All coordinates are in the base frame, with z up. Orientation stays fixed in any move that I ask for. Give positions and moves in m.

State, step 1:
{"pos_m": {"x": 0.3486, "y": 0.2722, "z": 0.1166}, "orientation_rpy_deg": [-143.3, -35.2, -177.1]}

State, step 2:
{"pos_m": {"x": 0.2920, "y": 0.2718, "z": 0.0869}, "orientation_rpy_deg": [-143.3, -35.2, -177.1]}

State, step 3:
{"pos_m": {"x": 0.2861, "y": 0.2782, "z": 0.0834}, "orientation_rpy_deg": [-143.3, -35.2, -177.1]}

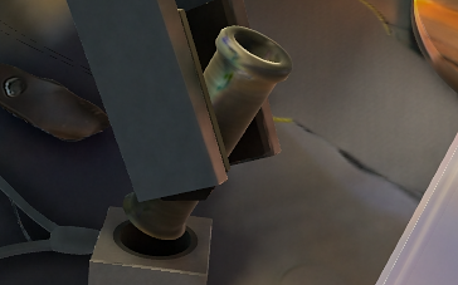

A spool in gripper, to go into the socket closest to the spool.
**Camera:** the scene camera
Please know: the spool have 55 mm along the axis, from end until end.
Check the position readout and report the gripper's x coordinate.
0.2861 m

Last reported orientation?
[-143.3, -35.2, -177.1]
